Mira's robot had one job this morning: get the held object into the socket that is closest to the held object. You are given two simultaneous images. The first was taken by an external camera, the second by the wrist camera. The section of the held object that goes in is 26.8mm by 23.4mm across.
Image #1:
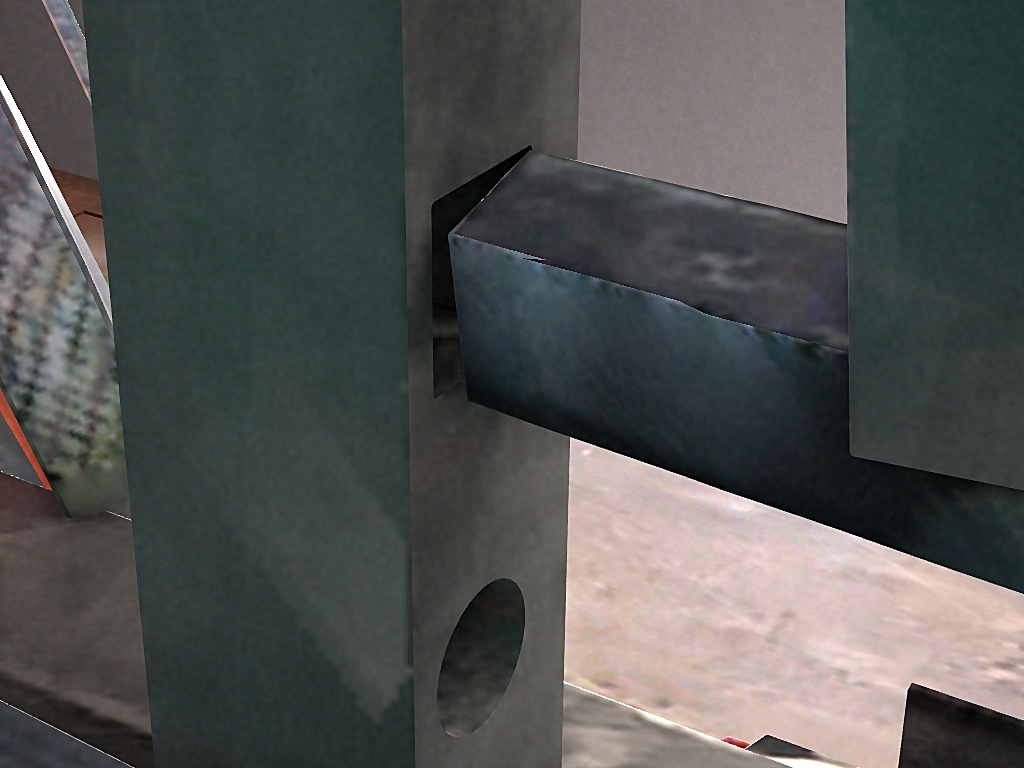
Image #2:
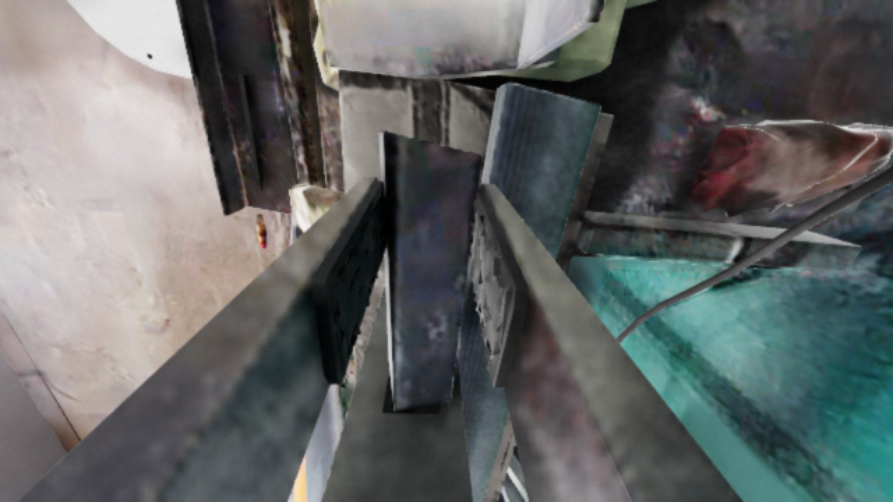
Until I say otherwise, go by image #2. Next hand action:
Turn the held object 12 degrees clockwise, as seen from its back end. Then push it straight in.

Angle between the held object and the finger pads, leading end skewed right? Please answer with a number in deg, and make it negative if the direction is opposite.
0

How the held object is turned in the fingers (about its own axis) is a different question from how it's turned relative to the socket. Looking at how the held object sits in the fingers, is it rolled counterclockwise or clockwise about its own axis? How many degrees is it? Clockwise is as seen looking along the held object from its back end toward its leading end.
Counterclockwise, 12 degrees

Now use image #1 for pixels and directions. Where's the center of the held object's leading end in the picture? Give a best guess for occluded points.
[495, 275]

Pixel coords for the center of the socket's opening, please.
[483, 270]

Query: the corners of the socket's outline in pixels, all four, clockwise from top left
[431, 203], [532, 143], [529, 330], [433, 400]

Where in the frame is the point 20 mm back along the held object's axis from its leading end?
[630, 314]

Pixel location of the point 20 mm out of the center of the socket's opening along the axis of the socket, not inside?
[617, 306]

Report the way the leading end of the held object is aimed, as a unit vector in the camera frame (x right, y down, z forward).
[-0.85, -0.27, 0.44]

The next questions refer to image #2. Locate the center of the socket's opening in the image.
[417, 383]

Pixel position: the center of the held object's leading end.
[417, 379]

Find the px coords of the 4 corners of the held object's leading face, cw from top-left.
[388, 360], [436, 354], [451, 403], [393, 412]

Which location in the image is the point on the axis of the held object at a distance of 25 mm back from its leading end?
[419, 329]

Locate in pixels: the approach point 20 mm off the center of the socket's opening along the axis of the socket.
[418, 345]

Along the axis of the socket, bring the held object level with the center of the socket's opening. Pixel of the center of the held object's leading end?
[417, 383]

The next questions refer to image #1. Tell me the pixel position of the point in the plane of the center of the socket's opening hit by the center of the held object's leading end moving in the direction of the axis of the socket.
[482, 271]

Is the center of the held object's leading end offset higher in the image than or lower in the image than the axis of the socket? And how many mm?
0 mm

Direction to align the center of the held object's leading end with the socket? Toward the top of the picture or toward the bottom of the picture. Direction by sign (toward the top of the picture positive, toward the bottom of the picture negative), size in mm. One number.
0
